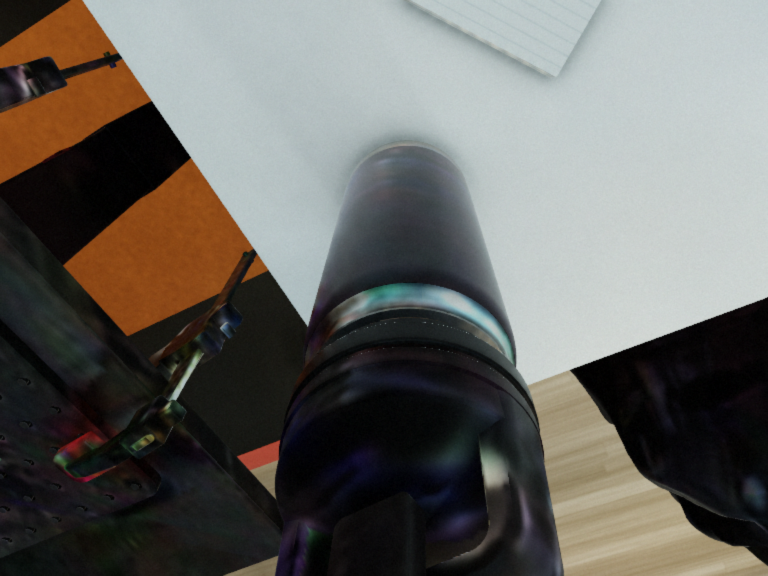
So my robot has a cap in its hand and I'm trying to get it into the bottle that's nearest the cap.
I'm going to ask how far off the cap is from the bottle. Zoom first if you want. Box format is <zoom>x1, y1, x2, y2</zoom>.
<zoom>210, 120, 660, 570</zoom>
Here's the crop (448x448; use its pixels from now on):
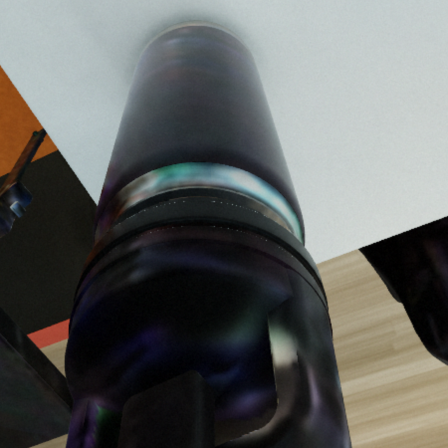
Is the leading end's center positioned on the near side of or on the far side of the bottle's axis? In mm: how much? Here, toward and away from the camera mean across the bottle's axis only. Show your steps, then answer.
Leading end at (199, 287), bottle at (198, 275)
Gap along the axis ≈ 21.5 mm
Pushed straight in, it lands at (198, 247)
Its miss has a component of 27.7 px to the near side
Scale that way ≈ 2.15 px/mm
Offset = 27.7 / 2.15 = 12.9 mm
Answer: 12.9 mm to the near side
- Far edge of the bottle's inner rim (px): (199, 343)
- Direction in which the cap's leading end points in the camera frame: [0.05, -0.47, 0.88]
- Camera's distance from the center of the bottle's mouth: 21.2 cm
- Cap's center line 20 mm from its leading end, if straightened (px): (200, 333)
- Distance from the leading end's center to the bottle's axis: 12.9 mm
